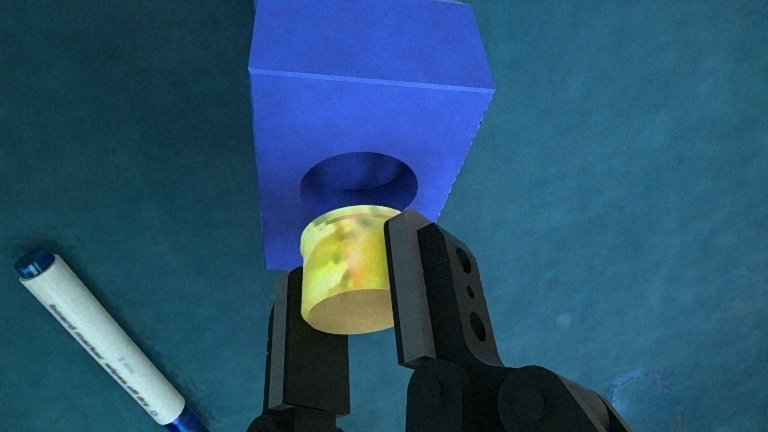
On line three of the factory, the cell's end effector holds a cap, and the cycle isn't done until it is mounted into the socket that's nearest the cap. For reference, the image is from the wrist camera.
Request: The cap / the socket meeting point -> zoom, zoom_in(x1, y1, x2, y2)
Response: zoom_in(210, 100, 470, 360)
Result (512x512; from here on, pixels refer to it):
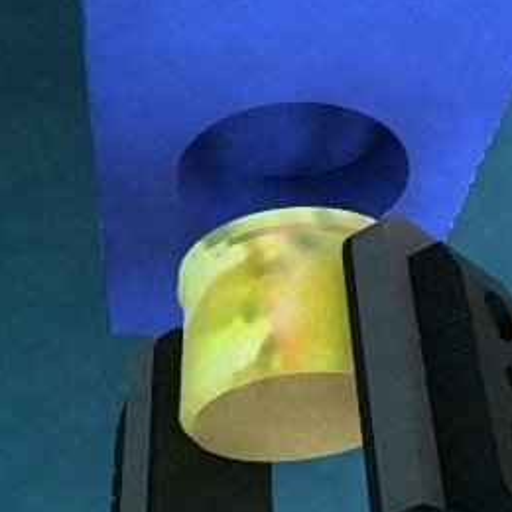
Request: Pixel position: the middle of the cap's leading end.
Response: (295, 272)
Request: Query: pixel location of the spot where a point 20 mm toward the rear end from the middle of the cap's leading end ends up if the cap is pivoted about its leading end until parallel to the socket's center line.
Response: (300, 401)
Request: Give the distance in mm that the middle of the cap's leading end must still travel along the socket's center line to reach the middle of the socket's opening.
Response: 13.8 mm
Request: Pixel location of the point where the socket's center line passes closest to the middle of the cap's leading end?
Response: (297, 258)
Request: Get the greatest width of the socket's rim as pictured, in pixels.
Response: 234 px
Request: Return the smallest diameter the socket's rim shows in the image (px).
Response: 141 px
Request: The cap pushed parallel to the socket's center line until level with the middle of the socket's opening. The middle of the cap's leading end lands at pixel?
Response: (291, 194)
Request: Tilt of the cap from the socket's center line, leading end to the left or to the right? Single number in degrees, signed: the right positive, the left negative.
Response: -1
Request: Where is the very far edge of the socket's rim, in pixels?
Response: (296, 244)
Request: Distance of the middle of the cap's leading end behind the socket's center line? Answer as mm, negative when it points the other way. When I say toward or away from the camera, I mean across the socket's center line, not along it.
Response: 3.7
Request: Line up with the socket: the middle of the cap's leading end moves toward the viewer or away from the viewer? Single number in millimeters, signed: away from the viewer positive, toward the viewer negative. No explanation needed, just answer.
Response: -3.7
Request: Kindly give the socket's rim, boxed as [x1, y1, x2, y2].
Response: [176, 102, 409, 243]
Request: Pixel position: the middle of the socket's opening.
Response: (293, 180)
